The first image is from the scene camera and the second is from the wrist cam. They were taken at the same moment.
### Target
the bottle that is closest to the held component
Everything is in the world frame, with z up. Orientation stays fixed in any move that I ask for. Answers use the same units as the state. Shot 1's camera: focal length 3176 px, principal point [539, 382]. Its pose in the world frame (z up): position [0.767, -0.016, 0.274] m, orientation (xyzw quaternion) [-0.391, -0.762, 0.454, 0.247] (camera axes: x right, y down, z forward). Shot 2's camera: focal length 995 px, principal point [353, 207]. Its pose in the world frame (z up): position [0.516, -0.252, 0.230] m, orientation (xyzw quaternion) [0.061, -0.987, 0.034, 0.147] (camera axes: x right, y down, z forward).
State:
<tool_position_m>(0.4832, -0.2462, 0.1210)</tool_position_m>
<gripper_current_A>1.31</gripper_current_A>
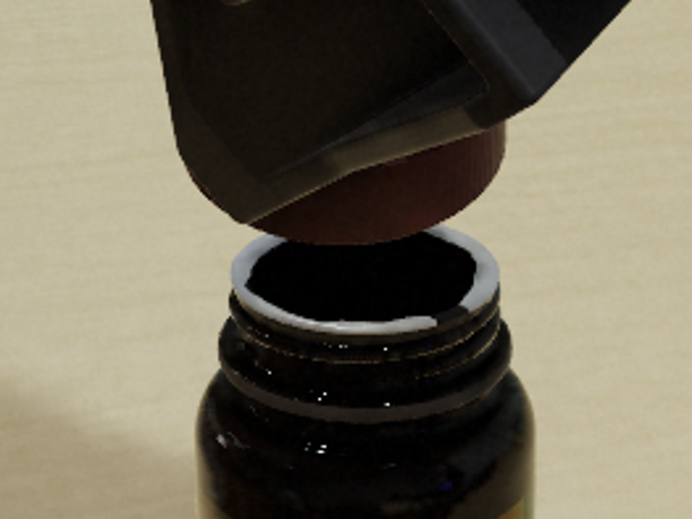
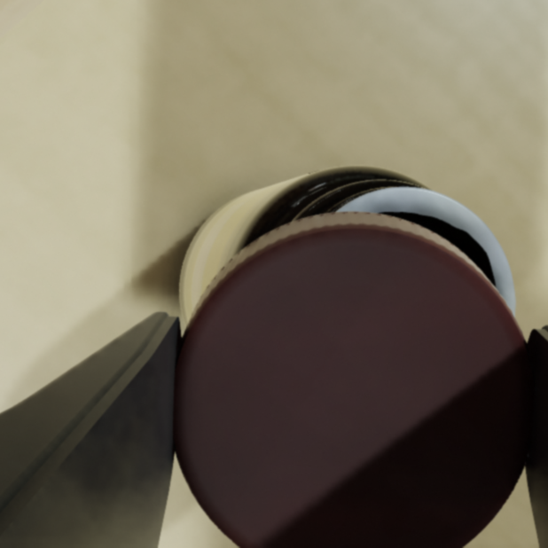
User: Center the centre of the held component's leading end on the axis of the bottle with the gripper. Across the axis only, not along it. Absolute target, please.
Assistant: (0.4669, -0.2556, 0.1210)
